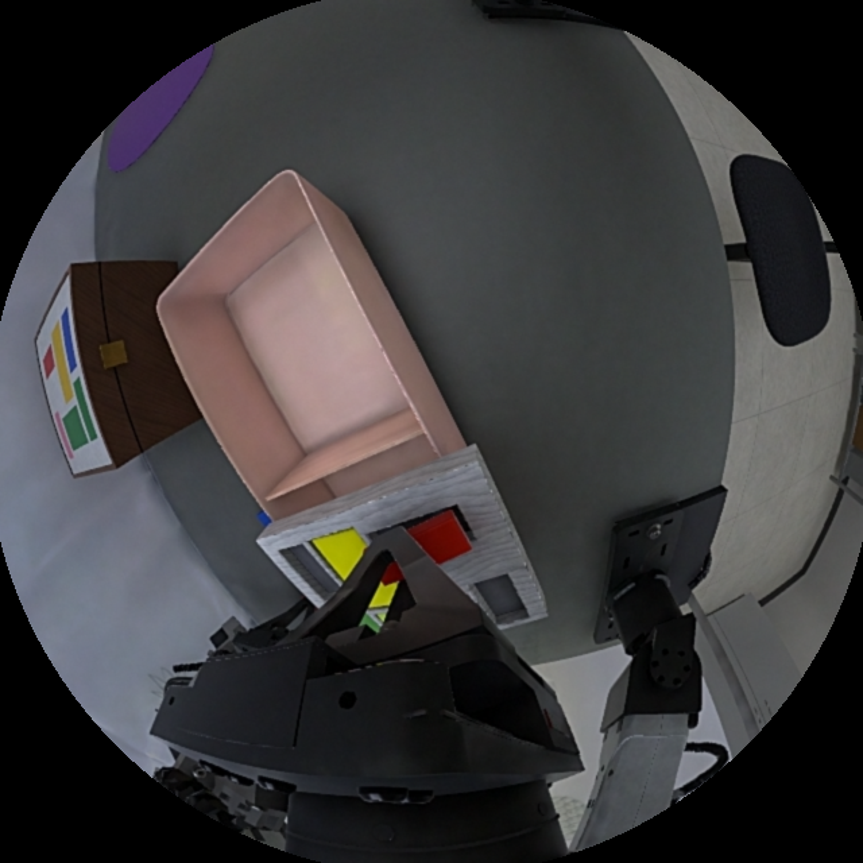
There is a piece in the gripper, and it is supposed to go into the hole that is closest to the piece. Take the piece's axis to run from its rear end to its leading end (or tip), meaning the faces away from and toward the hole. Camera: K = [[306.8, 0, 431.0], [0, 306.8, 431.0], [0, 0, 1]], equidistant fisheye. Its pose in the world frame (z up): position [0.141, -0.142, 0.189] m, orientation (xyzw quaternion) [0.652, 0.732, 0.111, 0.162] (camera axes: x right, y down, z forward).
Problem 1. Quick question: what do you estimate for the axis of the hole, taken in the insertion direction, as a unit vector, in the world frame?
[0.00, 0.00, -1.00]
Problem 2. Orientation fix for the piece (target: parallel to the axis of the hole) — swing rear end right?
No
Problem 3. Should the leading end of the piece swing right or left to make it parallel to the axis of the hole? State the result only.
Right
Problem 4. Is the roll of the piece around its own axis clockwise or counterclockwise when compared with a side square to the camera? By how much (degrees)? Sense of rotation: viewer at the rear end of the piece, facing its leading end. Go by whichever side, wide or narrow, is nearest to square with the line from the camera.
26.7 deg counterclockwise
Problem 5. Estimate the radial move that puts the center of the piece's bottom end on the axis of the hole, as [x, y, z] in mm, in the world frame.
[0.4, 0.9, 0.0]
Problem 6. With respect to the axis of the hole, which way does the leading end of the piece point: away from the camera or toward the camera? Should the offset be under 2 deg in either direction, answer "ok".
Away
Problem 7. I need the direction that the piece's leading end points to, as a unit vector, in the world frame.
[0.14, -0.15, -0.98]
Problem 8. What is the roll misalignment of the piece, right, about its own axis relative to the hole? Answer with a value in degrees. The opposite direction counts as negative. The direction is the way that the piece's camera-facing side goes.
-0.6
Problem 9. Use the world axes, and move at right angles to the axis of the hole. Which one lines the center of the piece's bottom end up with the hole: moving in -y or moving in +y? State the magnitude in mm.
1 mm +y
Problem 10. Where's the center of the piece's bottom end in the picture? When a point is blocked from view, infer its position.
(416, 545)
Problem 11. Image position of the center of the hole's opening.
(419, 538)
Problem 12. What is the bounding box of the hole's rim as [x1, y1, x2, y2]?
[365, 504, 476, 565]
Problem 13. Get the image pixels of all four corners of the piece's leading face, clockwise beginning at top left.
(362, 548), (451, 508), (469, 540), (385, 576)
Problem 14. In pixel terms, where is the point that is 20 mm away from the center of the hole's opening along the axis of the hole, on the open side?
(413, 570)
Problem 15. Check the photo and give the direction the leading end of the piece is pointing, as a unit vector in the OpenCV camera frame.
[-0.07, -0.26, 0.96]
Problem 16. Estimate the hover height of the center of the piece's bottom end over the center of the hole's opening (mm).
5
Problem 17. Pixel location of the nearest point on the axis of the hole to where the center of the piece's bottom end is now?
(418, 546)
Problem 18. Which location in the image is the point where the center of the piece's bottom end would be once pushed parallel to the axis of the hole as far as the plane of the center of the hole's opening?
(417, 537)
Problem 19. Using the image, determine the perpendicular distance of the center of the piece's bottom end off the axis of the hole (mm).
1
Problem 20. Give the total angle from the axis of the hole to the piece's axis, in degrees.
11.6
